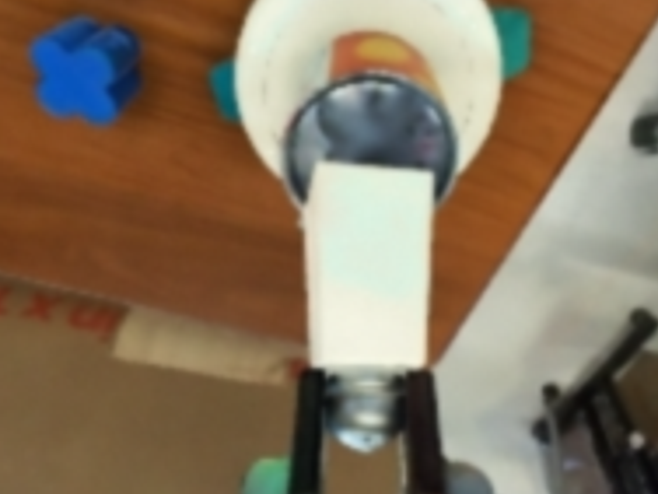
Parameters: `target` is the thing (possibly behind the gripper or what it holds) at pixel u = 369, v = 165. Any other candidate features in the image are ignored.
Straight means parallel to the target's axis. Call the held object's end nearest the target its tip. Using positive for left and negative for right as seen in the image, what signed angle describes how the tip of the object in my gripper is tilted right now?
-2°
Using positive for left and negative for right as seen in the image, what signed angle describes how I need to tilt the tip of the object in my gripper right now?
2°
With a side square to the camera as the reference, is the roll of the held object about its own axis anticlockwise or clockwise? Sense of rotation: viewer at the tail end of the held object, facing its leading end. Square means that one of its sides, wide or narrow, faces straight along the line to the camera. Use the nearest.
Clockwise
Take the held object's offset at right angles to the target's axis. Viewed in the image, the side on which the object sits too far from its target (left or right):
Left
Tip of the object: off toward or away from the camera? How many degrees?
Toward, 35°
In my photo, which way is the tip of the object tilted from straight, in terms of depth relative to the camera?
Toward the camera
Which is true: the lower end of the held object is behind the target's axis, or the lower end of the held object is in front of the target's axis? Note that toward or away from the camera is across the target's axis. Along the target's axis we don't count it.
In front
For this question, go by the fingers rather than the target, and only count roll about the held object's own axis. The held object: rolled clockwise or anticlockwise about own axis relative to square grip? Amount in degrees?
Clockwise, 10 deg
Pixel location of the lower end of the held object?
(364, 191)
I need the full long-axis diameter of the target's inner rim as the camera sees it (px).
161 px
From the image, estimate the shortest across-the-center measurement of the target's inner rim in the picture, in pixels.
149 px
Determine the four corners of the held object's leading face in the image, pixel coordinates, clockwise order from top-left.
(315, 158), (434, 169), (403, 217), (304, 210)
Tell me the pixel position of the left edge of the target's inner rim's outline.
(289, 169)
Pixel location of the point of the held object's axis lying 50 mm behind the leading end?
(365, 346)
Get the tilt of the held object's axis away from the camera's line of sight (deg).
63 deg
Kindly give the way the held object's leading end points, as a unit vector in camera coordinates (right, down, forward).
[0.00, -0.96, 0.27]
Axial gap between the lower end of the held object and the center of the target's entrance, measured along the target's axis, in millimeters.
Unclear from this far: probably 8 to 29 mm. A closer look would help.
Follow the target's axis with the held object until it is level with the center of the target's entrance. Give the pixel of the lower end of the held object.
(363, 158)
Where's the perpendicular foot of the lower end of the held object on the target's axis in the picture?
(370, 199)
